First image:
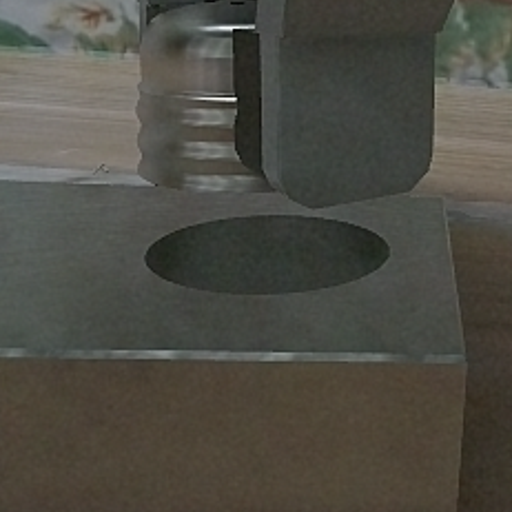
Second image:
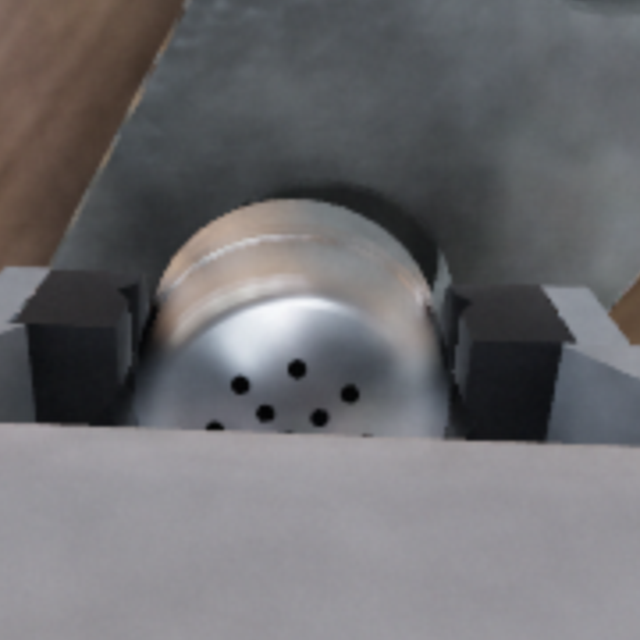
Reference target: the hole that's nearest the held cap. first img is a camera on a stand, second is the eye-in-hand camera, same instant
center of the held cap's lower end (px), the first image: (268, 159)
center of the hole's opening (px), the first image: (272, 249)
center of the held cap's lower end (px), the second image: (293, 338)
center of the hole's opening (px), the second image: (320, 304)
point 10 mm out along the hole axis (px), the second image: (321, 341)
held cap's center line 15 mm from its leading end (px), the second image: (291, 401)
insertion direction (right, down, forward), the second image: [0.03, -0.49, 0.87]
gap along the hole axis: 14.1 mm
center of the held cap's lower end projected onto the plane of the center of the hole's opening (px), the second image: (295, 286)
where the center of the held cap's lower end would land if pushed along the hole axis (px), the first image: (263, 259)
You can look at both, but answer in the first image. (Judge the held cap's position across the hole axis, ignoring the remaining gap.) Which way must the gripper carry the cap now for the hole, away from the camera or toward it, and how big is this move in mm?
Away from the camera, 4.0 mm.
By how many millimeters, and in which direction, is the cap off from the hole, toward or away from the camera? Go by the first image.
4.0 mm toward the camera
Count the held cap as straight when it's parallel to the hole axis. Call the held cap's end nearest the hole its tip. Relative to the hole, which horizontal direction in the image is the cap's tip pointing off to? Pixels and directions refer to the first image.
Right
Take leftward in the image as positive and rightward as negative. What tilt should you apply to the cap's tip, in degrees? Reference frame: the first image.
4°
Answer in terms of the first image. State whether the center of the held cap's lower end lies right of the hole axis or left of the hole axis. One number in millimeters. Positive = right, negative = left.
-1.1
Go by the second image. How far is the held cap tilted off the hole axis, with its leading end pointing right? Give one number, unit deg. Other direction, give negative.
-1
